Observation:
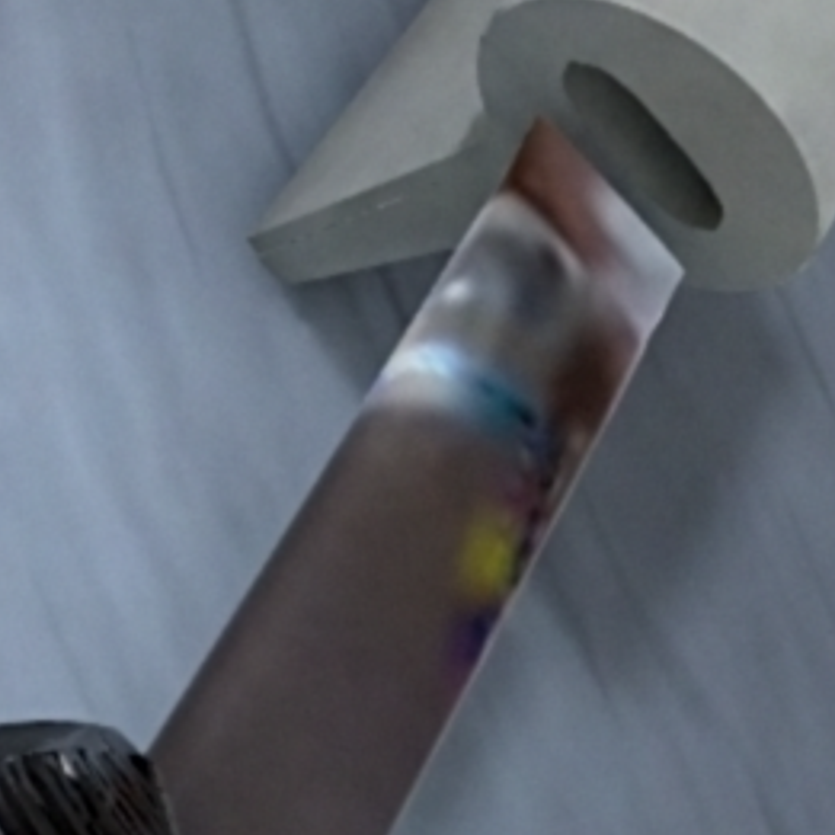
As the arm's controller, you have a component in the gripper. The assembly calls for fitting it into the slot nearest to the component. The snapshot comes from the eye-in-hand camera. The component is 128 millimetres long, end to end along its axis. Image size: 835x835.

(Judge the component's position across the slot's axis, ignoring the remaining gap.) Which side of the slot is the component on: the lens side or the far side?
the far side

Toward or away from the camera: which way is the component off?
Away from the camera

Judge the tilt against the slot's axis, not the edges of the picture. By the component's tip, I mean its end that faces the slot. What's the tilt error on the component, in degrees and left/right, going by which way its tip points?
2° left

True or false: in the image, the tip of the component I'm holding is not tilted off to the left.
False
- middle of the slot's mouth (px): x=641, y=146
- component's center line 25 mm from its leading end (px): x=496, y=395
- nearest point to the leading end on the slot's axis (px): x=626, y=169
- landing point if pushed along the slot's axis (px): x=627, y=167
